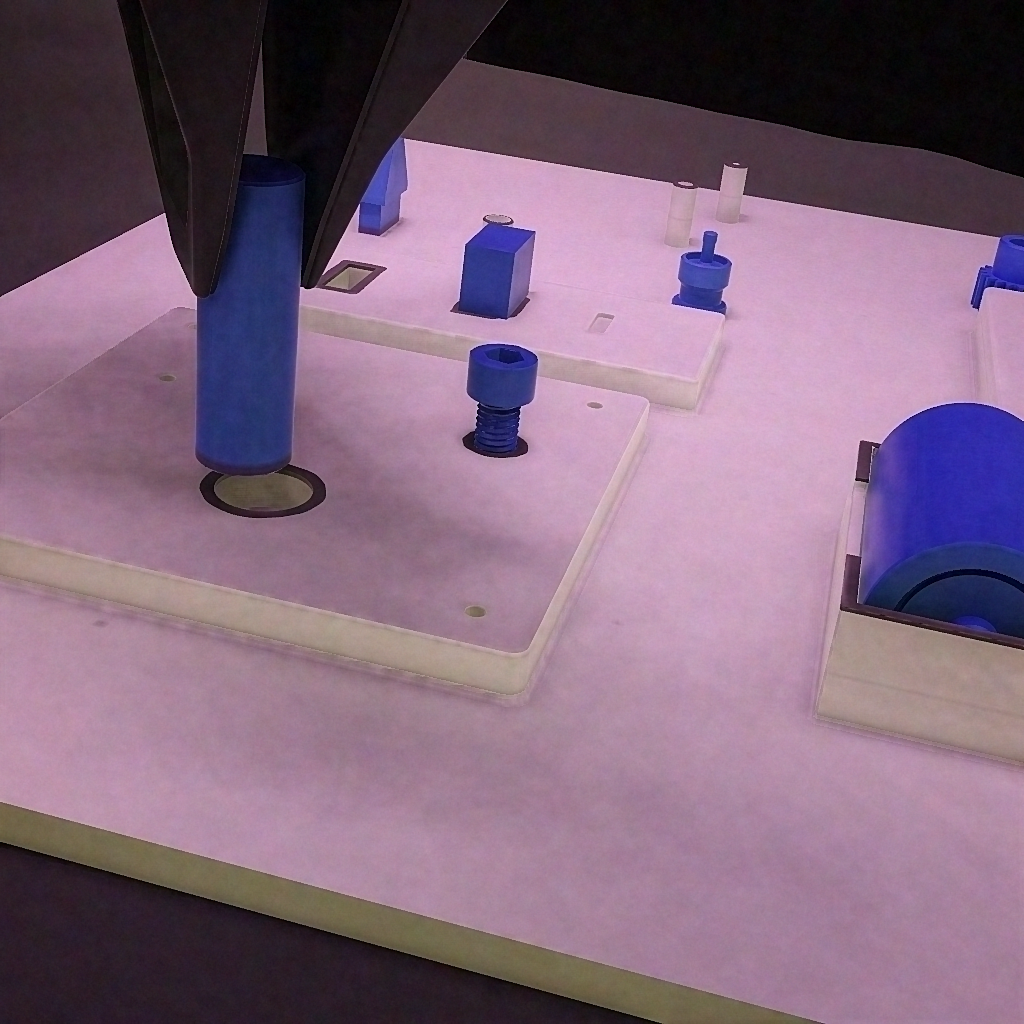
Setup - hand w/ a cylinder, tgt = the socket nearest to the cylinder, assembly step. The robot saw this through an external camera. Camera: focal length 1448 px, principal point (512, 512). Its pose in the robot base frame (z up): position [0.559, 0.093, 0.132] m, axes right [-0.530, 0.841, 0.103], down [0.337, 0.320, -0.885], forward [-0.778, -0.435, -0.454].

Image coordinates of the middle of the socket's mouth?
(263, 488)
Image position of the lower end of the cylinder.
(243, 456)
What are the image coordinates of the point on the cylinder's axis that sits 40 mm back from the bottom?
(250, 227)
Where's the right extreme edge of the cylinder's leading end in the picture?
(292, 458)
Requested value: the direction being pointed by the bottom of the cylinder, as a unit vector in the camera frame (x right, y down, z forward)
[-0.12, 0.87, 0.47]
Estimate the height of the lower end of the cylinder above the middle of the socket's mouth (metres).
0.0084 m
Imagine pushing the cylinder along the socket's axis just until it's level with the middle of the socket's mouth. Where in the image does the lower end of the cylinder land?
(242, 500)
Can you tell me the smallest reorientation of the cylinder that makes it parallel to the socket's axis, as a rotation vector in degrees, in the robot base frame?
[1, -1, 0]
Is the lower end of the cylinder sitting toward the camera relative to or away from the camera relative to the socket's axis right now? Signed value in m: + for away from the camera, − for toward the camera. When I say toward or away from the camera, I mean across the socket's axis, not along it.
-0.0046
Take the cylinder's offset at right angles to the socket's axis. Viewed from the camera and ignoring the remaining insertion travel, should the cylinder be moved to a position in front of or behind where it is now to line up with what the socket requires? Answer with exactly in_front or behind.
behind
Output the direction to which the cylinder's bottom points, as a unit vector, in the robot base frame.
[-0.01, -0.02, -1.00]
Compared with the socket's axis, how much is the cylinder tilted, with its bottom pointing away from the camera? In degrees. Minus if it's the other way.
1
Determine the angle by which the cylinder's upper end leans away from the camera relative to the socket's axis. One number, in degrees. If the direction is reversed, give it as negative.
-1
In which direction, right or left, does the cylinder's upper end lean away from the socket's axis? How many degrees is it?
Right, 1°
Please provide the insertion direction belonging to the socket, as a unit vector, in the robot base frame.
[0.00, 0.00, -1.00]
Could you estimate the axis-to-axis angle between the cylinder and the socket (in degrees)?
1°
